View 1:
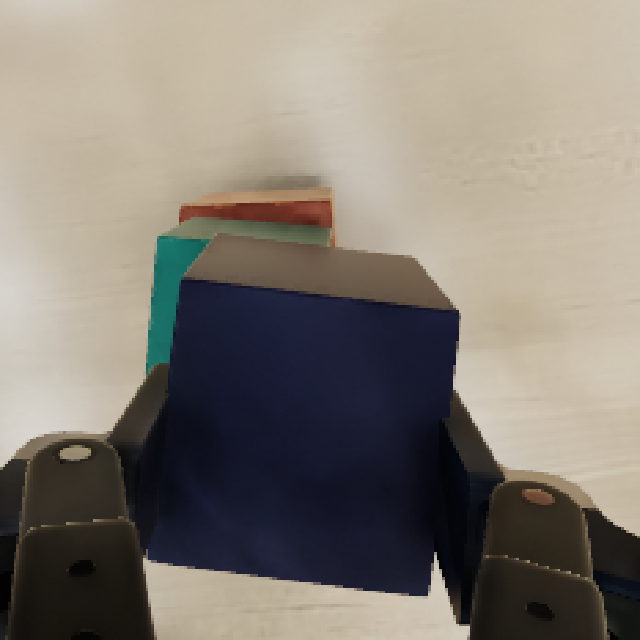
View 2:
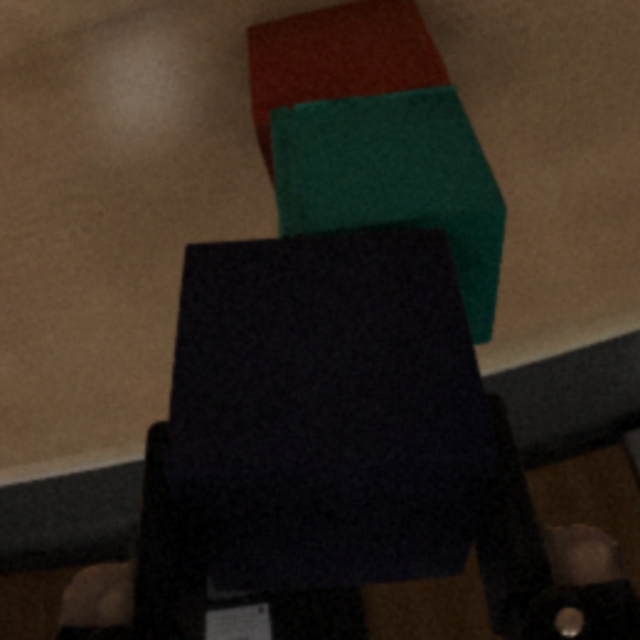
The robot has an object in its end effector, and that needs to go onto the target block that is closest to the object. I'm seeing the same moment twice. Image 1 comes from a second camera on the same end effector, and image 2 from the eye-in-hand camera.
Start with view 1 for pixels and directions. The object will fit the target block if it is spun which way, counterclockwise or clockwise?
counterclockwise
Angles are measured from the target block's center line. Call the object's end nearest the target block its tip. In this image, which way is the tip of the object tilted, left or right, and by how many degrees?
Left, 3.4 degrees
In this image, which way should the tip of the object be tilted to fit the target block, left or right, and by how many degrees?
Right, 3.4 degrees
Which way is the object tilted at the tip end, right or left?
Left
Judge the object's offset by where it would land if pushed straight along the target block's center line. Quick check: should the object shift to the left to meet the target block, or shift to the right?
It should shift to the left.
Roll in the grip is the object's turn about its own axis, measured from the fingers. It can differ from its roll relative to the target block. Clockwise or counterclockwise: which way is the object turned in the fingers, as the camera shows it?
clockwise
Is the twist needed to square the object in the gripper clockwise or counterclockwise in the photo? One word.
counterclockwise
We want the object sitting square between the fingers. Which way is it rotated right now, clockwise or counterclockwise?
Right now it's rotated clockwise, by 2.3°.
